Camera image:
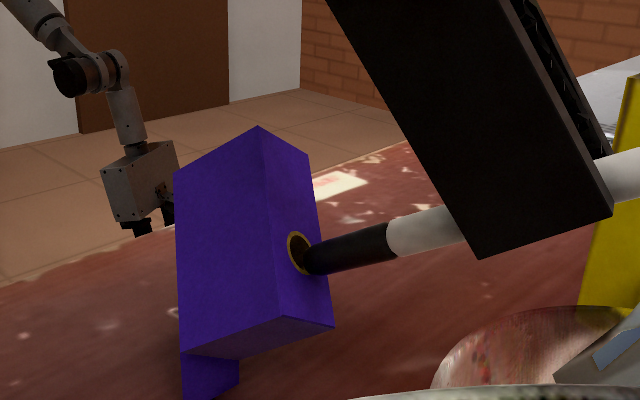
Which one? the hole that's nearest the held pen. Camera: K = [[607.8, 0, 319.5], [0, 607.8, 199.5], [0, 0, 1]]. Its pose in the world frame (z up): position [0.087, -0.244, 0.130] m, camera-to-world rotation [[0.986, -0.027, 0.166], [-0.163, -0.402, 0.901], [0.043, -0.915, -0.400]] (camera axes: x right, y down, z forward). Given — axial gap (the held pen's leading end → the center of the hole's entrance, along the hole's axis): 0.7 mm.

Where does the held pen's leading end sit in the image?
(308, 262)

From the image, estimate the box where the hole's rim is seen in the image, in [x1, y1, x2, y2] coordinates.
[289, 235, 312, 270]

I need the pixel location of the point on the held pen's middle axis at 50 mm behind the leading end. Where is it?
(473, 217)

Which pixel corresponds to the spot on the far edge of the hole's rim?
(310, 249)

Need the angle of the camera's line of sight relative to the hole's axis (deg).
58°

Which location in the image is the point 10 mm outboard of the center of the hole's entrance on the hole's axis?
(330, 240)

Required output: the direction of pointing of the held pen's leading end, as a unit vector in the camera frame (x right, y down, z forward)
[-0.78, 0.27, 0.56]

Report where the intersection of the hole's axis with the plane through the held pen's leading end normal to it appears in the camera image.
(303, 251)

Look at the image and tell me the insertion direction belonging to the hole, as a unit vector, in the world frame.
[-0.72, 0.41, -0.56]

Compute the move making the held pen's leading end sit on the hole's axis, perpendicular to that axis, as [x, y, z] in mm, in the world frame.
[-1.5, 1.2, 2.8]

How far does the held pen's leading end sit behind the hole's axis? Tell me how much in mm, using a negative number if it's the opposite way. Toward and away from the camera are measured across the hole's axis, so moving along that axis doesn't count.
0.6

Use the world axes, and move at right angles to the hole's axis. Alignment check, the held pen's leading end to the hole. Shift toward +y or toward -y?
+y

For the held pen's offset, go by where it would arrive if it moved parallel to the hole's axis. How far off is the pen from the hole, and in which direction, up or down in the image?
3.3 mm down

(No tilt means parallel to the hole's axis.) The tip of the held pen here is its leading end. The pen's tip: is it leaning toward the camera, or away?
away

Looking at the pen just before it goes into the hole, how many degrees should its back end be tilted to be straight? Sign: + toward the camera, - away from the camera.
-6°

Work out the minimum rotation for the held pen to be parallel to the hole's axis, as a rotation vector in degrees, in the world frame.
[-5, -1, 6]

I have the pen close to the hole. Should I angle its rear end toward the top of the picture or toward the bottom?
Top

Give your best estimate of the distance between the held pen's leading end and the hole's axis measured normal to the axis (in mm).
3.4 mm
